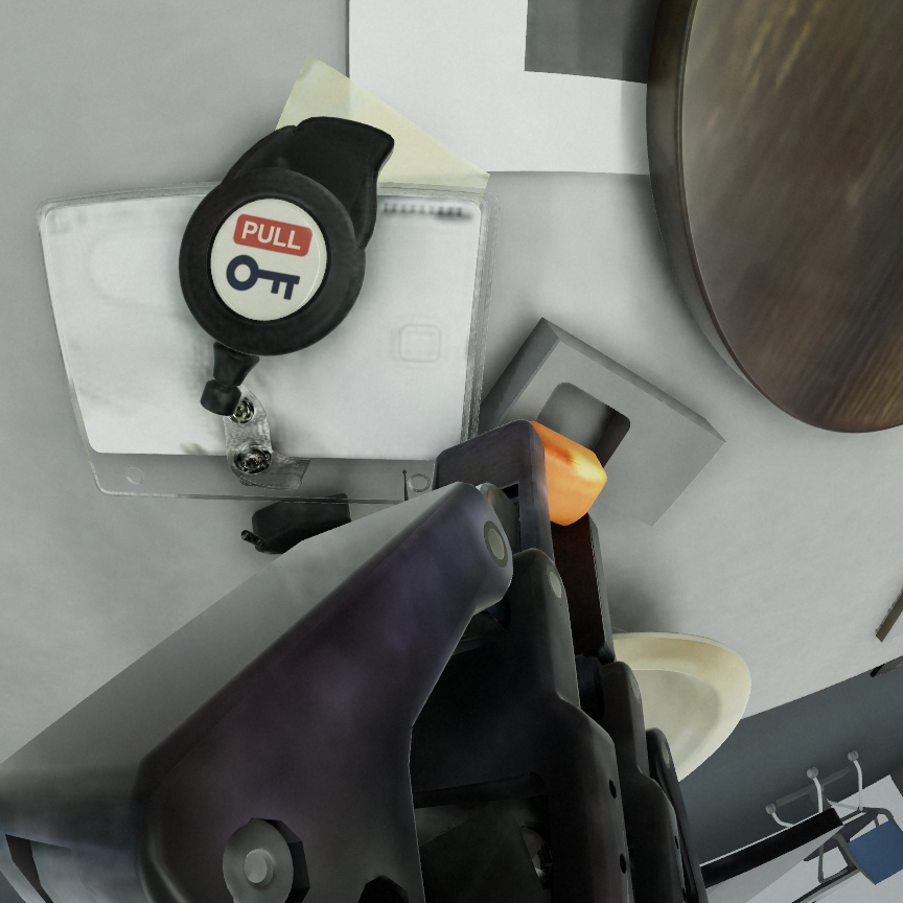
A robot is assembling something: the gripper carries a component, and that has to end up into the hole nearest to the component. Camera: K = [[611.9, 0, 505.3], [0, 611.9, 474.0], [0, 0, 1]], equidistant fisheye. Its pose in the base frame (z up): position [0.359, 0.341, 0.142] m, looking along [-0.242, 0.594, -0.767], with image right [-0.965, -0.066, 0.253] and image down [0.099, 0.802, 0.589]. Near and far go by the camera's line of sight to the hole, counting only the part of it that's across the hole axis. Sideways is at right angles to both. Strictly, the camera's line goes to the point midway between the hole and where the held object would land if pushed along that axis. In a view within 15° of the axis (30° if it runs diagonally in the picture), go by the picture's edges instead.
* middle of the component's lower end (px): [544, 459]
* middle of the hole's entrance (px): [579, 432]
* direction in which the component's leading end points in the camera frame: [-0.25, -0.59, 0.77]
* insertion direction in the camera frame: [-0.25, -0.59, 0.77]
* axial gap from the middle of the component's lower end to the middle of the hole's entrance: 0.7 mm
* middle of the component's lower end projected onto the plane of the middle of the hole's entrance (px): [543, 457]
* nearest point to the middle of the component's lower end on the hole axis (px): [580, 434]
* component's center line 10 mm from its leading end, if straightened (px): [558, 486]

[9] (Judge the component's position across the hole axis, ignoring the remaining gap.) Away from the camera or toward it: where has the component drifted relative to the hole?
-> Away from it

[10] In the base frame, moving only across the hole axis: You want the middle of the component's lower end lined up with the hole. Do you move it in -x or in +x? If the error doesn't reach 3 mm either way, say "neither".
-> -x

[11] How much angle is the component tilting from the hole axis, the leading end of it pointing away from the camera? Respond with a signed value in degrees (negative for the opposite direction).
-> 0

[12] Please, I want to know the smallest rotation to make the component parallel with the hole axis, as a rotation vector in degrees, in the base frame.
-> [0, 0, 0]

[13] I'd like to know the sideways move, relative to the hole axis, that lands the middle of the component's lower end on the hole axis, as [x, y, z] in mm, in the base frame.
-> [-7.9, -6.1, 0.0]

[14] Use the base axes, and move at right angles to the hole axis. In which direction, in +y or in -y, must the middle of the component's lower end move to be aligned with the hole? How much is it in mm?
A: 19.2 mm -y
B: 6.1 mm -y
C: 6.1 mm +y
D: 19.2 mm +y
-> B
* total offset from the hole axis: 9.9 mm
